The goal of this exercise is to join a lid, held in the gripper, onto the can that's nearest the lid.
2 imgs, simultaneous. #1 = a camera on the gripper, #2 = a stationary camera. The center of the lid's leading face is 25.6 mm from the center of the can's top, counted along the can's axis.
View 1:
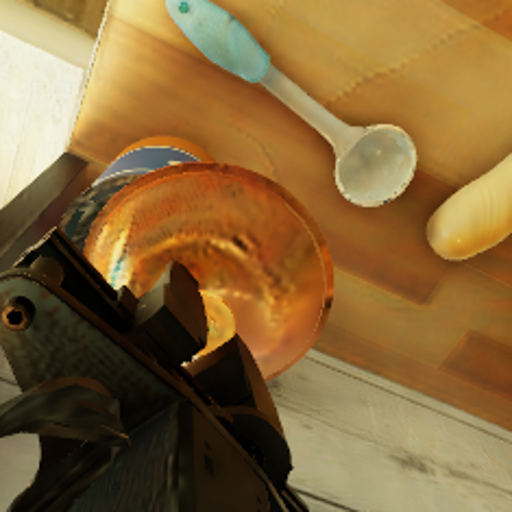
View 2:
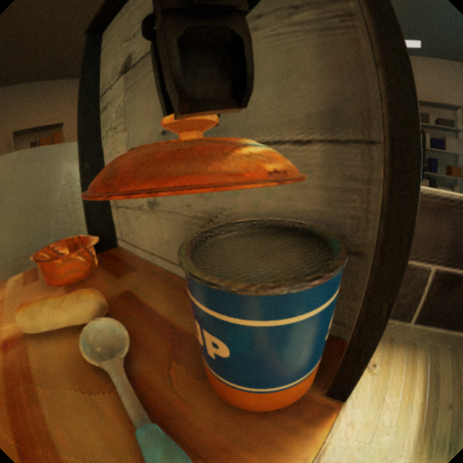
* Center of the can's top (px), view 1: (142, 265)
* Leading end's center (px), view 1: (205, 290)
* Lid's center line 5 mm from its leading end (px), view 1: (204, 297)
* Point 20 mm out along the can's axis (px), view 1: (133, 288)
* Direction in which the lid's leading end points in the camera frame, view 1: [0.08, -0.54, 0.84]
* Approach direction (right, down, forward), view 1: [0.05, -0.52, 0.85]
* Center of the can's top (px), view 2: (262, 240)
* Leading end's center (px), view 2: (193, 178)
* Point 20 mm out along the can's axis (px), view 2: (261, 189)
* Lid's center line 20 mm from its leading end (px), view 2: (190, 127)
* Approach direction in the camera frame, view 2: [0.07, 0.94, 0.33]
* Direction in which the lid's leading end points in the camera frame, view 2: [0.04, 0.95, 0.32]
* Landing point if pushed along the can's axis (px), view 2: (200, 240)
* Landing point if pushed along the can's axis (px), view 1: (209, 261)
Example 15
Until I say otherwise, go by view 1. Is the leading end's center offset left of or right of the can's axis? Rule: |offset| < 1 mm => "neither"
Right
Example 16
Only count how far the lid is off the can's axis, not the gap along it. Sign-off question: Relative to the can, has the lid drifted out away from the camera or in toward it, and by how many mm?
In toward the camera, 9.3 mm
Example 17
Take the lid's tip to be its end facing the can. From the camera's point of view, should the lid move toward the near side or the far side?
Toward the far side.
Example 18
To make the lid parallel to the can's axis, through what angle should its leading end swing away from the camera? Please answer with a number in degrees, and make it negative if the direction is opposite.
+1
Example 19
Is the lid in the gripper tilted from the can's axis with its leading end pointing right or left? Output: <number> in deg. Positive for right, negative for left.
+1
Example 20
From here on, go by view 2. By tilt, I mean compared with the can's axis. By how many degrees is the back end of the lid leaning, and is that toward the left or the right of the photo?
2°, toward the right.
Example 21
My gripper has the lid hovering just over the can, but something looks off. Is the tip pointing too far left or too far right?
Too far left.
